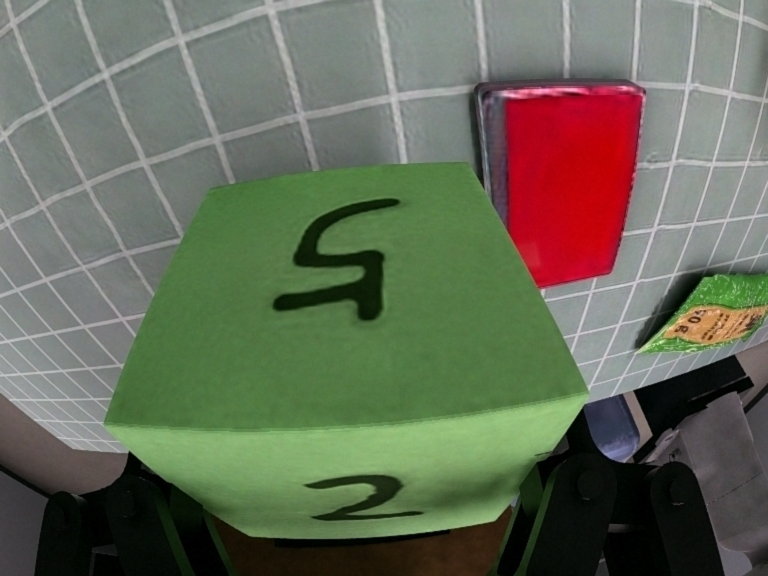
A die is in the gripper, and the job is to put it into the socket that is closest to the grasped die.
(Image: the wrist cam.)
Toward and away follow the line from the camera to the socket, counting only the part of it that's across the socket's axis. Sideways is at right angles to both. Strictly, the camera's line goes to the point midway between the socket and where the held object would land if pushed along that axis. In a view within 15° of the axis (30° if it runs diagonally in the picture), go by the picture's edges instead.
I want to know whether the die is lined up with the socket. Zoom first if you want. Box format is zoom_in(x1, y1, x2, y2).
zoom_in(240, 106, 710, 576)
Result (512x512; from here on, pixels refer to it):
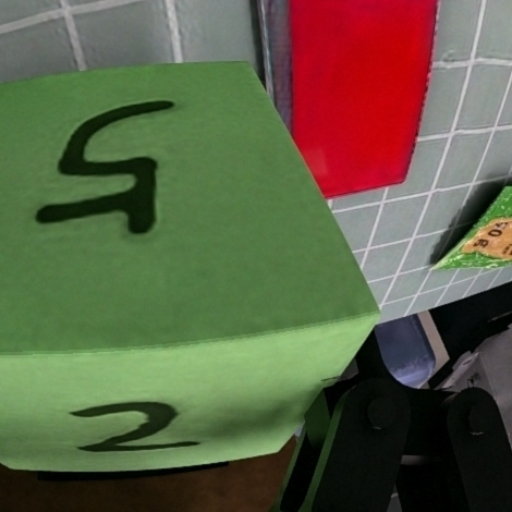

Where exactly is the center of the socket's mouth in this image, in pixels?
(125, 390)

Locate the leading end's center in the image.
(136, 352)

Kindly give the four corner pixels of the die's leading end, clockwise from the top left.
(34, 266), (234, 250), (279, 454), (10, 469)

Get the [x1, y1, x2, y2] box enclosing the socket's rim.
[37, 302, 229, 480]

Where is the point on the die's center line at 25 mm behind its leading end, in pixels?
(127, 307)

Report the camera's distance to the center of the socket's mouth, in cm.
17.5 cm

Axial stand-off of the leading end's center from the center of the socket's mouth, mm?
47.7 mm

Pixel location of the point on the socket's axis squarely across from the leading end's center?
(93, 339)

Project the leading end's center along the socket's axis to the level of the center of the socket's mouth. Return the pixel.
(159, 401)

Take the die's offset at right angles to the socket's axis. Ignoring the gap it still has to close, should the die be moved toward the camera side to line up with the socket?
No

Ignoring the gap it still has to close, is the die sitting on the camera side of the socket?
Yes

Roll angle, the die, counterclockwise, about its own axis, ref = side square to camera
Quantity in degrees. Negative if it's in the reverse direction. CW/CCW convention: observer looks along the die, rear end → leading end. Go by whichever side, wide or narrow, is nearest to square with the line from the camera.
-8

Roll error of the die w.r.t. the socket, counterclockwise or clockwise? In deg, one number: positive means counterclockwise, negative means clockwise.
-1
